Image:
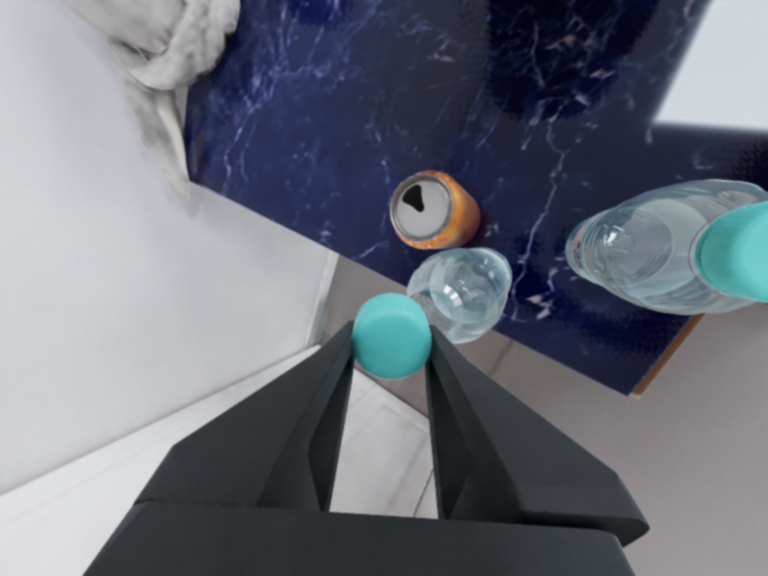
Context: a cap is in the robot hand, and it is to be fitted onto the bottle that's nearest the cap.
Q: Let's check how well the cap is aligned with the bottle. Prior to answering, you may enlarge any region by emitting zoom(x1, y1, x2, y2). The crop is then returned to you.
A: zoom(340, 240, 550, 450)
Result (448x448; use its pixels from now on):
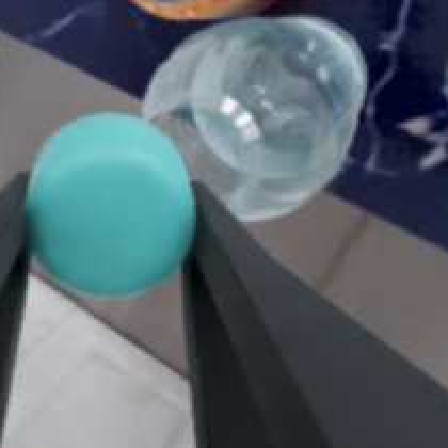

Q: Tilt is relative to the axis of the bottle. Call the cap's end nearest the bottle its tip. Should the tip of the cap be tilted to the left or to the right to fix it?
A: The tip should be tilted to the right.

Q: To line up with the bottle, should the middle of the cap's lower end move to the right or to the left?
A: right

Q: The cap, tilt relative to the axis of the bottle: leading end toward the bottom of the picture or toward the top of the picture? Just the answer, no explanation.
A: up

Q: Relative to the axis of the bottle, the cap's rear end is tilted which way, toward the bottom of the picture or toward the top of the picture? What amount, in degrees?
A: 7° down

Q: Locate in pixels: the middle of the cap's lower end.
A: (109, 187)

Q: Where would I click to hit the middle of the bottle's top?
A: (198, 153)

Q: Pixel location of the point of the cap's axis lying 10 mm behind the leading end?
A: (109, 210)

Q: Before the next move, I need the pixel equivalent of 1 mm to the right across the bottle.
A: 4.0

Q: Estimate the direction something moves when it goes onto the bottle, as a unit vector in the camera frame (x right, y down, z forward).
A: [0.45, -0.14, 0.88]

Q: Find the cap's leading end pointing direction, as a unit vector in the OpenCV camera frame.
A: [0.02, -0.28, 0.96]

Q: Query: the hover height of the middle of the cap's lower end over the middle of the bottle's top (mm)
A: 34.6

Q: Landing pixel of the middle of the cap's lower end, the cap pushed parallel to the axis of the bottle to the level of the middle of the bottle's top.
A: (167, 150)

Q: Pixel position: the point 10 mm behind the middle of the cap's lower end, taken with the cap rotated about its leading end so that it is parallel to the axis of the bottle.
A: (85, 202)
